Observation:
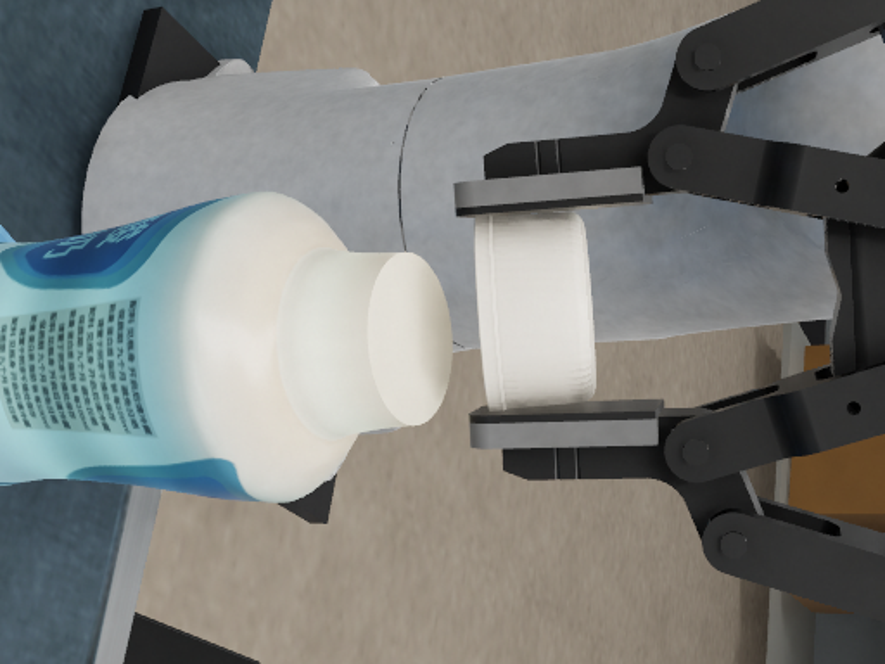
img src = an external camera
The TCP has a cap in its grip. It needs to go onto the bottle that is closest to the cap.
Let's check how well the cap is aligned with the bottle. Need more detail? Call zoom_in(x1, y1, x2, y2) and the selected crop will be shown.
zoom_in(380, 160, 780, 560)
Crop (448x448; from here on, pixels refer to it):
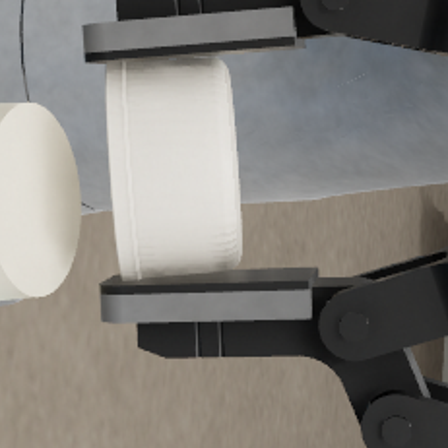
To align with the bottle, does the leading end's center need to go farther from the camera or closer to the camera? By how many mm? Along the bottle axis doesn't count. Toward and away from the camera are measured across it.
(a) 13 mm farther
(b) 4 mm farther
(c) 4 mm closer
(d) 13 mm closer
d
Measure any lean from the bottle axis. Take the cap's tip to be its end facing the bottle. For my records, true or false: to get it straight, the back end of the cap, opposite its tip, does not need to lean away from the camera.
True
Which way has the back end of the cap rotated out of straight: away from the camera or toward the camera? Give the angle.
Away from the camera, 24°
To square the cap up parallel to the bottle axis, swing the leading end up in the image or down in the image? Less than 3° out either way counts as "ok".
ok
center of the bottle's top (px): (35, 199)
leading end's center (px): (114, 171)
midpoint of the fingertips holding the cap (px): (131, 170)
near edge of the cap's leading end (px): (109, 170)
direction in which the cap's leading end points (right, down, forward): [-0.99, 0.07, 0.07]
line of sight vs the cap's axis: 87°
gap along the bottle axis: 10 mm
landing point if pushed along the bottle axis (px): (68, 174)
